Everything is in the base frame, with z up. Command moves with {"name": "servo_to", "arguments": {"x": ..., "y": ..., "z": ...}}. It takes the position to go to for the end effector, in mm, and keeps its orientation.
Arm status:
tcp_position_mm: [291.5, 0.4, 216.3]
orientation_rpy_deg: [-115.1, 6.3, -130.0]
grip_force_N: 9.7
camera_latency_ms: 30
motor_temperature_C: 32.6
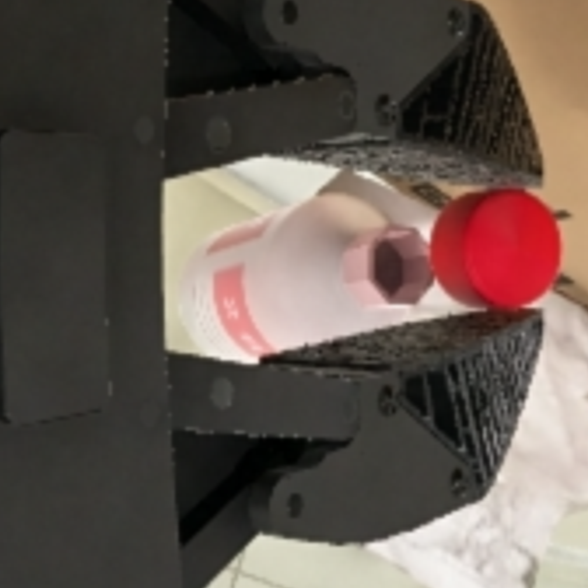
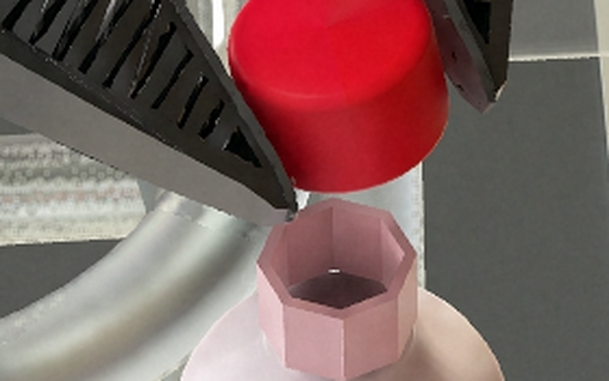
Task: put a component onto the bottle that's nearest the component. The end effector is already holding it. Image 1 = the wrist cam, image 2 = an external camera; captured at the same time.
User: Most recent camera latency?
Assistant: 30 ms
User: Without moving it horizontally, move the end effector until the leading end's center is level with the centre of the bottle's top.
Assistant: {"name": "servo_to", "arguments": {"x": 291.5, "y": 0.4, "z": 190.3}}
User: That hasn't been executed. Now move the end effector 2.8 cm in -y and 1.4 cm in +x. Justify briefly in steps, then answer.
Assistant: Now at [291.5, 0.4, 216.3]
Move by [14.0, -28.0, 0.0]
x: 291.5 + 14.0 = 305.5
y: 0.4 - 28.0 = -27.6
z: 216.3 + 0.0 = 216.3
Answer: {"name": "servo_to", "arguments": {"x": 305.5, "y": -27.6, "z": 216.3}}
